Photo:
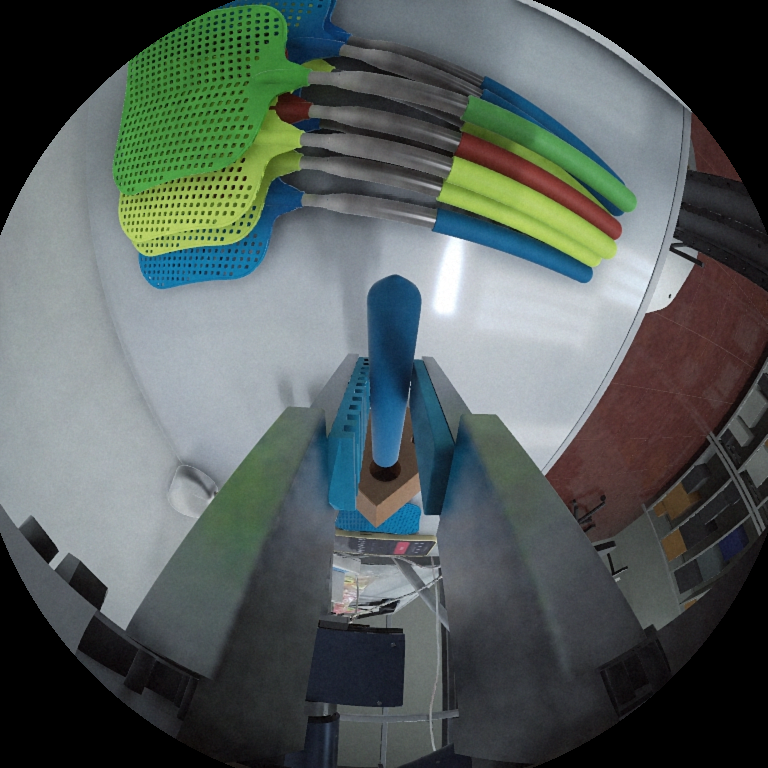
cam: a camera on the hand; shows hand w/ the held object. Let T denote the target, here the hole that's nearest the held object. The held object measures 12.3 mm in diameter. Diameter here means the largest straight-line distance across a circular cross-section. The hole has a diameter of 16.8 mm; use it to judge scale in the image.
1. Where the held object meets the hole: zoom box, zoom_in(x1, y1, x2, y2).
zoom_in(290, 340, 470, 520)
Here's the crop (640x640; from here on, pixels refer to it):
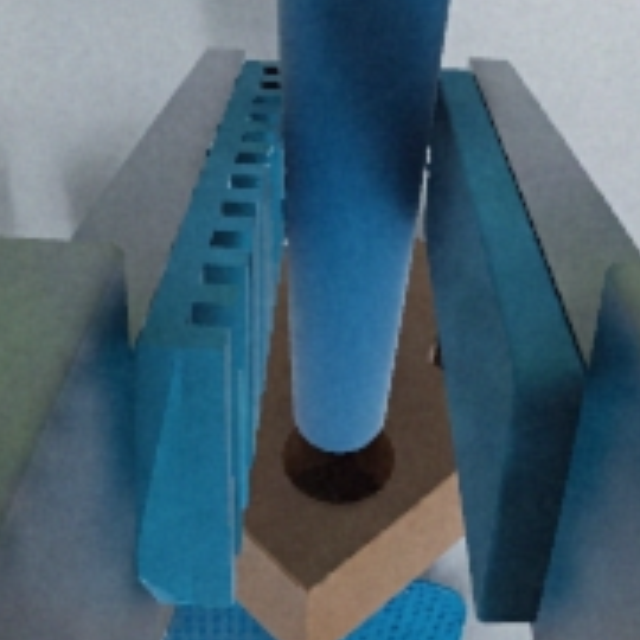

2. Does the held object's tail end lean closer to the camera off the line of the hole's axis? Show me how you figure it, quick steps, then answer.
If it were straight, the held object would be seen about 37° from end-on
It's seen about 22° from end-on
Its tail end leans 37 - 22 = 15° closer to the camera, so its leading end points farther from the camera
Final answer: yes

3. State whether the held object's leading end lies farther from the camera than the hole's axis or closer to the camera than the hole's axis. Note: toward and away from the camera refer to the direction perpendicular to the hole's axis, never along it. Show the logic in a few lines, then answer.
Leading end at [339, 411], hole at [338, 456]
Gap along the axis ≈ 16.8 mm
Pushed straight in, it lands at [334, 479]
Its miss has a component of 22.6 px closer to the camera
Scale that way ≈ 5.52 px/mm
Offset = 22.6 / 5.52 = 4.1 mm
Final answer: closer

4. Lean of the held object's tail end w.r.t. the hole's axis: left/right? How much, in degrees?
0°
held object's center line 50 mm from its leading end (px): [351, 206]
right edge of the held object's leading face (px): [385, 414]
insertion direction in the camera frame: [-0.04, 0.78, 0.62]
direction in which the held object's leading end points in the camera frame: [-0.02, 0.59, 0.81]
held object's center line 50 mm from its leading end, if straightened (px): [359, 107]
